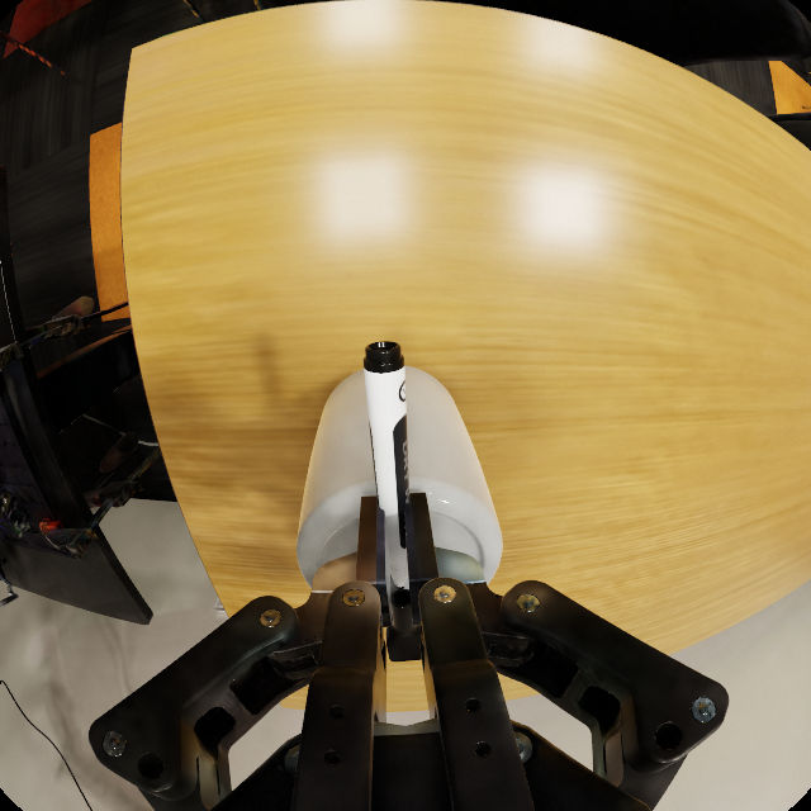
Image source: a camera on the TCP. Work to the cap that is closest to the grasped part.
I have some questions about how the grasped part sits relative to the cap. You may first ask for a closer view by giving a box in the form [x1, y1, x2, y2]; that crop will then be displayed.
[340, 480, 470, 610]
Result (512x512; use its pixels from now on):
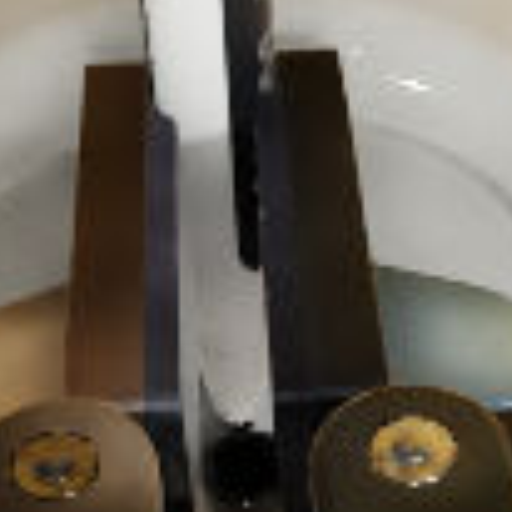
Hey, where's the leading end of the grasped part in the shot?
[240, 433]
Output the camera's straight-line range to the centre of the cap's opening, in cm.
15.5 cm
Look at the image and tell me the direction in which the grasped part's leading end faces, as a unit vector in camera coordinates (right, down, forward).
[0.04, 0.90, 0.44]
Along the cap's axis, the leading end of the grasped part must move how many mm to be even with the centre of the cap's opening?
2.8 mm
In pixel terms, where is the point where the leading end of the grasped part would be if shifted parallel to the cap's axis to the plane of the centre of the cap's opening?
[242, 451]
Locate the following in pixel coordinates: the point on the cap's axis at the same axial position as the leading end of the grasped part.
[245, 448]
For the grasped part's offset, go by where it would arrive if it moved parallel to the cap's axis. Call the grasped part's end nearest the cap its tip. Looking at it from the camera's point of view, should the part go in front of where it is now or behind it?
front
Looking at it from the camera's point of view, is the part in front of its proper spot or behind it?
behind
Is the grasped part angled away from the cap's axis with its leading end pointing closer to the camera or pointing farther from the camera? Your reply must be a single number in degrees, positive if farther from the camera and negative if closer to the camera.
2
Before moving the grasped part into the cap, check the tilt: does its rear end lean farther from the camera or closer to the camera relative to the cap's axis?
Closer
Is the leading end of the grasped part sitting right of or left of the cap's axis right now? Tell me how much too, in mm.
0.4 mm left
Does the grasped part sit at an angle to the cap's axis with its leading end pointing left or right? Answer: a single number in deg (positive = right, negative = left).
-1
